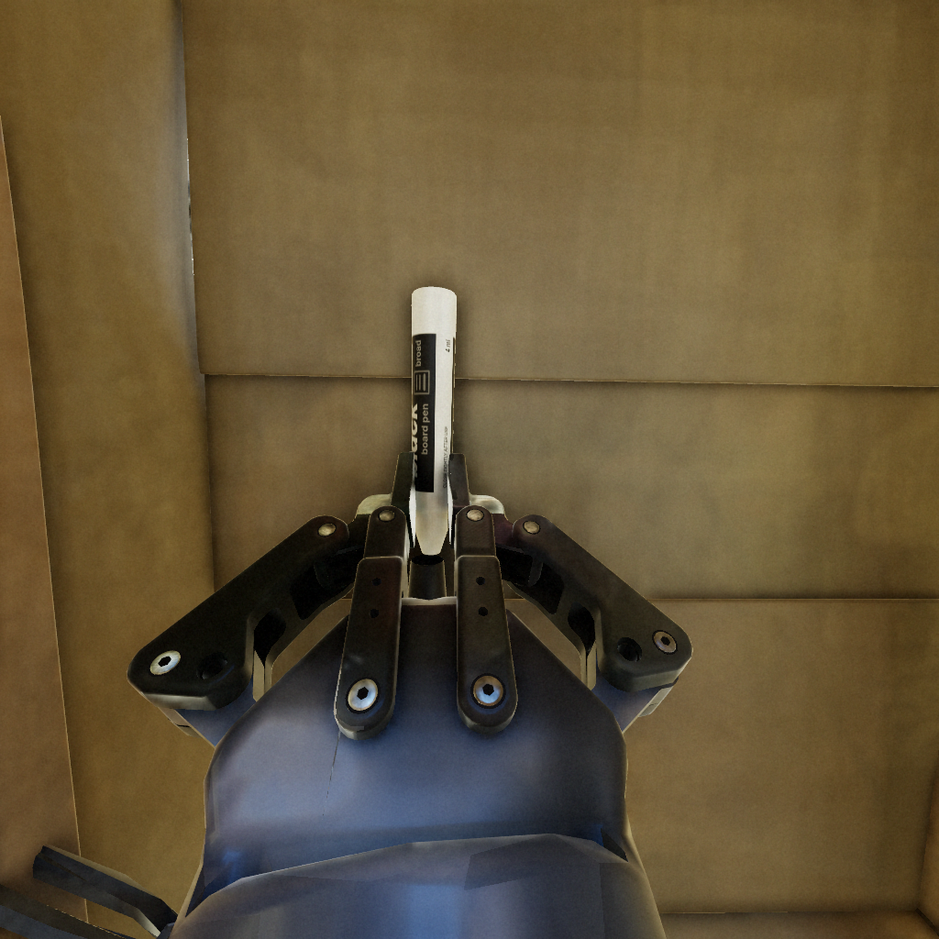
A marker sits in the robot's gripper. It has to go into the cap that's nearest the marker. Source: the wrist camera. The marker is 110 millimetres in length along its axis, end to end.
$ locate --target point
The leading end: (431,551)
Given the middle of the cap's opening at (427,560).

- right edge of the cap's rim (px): (443,560)
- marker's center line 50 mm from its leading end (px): (432,439)
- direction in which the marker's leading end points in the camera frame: [-0.02, 0.99, 0.12]
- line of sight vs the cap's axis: 71 degrees
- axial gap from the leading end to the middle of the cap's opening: 4.7 mm
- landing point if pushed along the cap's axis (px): (431,562)
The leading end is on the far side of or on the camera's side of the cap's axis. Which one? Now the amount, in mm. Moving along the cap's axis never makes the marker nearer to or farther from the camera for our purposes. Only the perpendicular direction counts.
camera's side, 2.4 mm
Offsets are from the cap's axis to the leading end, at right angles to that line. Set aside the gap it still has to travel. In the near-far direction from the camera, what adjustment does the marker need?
Move it farther from the camera.
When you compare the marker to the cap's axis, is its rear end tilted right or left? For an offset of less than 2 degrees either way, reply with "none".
none
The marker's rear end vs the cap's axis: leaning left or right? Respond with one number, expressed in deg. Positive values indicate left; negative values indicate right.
0
